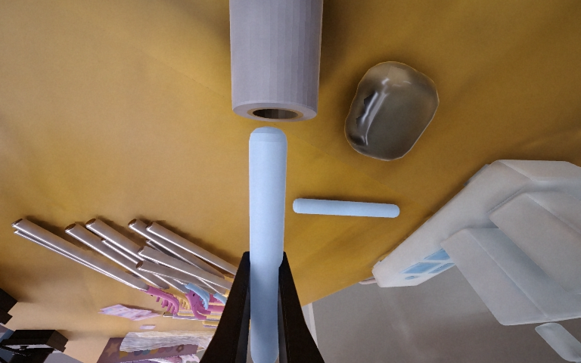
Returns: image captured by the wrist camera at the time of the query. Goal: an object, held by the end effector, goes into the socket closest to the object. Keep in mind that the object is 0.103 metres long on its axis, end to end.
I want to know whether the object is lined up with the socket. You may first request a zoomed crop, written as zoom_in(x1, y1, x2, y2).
zoom_in(150, 100, 350, 300)
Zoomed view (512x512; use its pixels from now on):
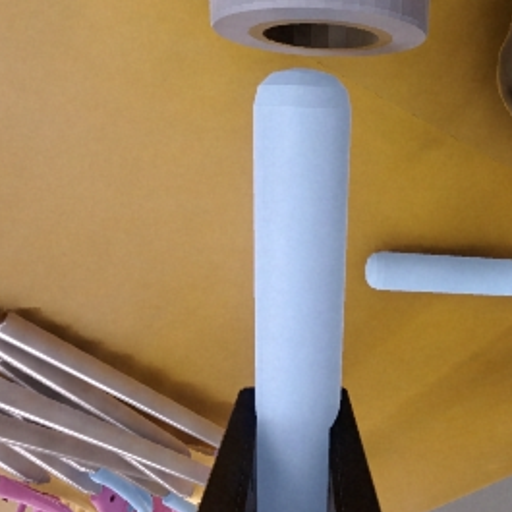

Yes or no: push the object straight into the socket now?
No. Swing the object's rear end 2.5 deg toward the camera, pivoting on its leading end. Shift the object 2 mm right. Then push it straight in.
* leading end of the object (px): (303, 69)
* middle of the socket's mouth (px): (321, 37)
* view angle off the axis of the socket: 78.1 deg
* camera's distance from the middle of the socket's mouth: 6.5 cm
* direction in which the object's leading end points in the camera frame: [0.04, -0.98, -0.20]
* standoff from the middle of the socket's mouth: 4 mm
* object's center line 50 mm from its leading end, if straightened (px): (301, 401)
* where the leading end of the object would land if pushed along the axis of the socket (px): (304, 35)
